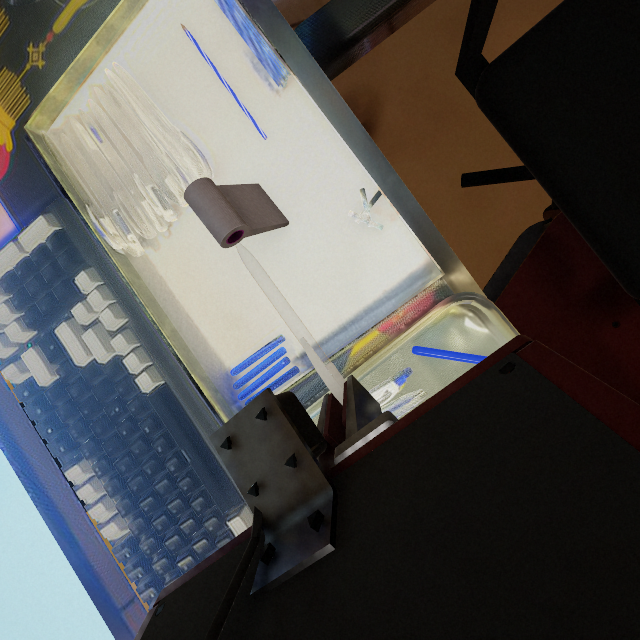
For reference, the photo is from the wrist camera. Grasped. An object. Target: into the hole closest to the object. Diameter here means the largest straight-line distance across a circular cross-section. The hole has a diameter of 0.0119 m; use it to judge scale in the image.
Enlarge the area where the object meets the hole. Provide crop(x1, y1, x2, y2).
crop(190, 200, 290, 300)
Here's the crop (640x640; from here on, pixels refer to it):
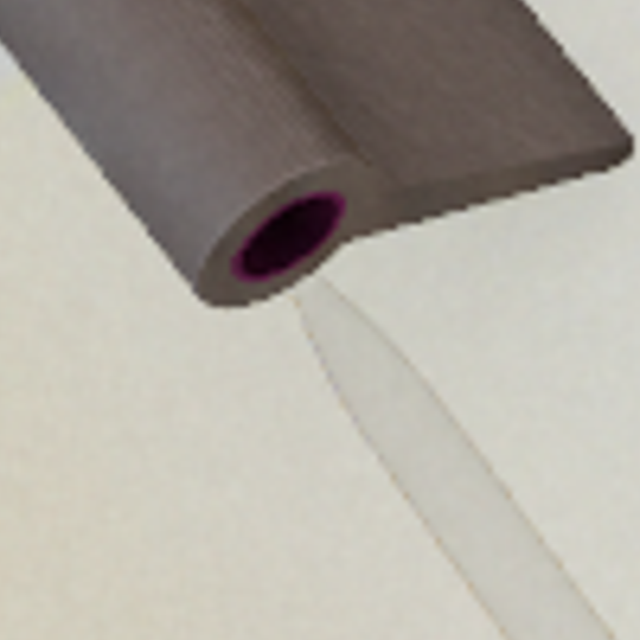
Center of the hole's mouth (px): (289, 237)
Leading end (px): (304, 282)
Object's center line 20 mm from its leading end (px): (406, 424)
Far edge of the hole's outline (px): (304, 256)
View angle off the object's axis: 57°
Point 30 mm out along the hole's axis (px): (468, 466)
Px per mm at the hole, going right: 9.9
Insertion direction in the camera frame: [-0.62, -0.78, 0.08]
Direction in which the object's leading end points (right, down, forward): [-0.58, -0.77, 0.26]
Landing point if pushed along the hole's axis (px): (290, 264)
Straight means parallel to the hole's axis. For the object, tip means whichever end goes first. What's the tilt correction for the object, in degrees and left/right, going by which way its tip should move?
2° left
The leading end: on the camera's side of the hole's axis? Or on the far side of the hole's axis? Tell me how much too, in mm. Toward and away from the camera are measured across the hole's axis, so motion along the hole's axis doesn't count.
5.4 mm to the far side
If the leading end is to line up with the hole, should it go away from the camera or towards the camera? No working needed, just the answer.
Towards
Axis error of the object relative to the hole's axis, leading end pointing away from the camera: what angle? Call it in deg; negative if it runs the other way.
+10
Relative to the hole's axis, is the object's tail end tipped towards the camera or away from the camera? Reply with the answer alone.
Towards
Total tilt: 11°
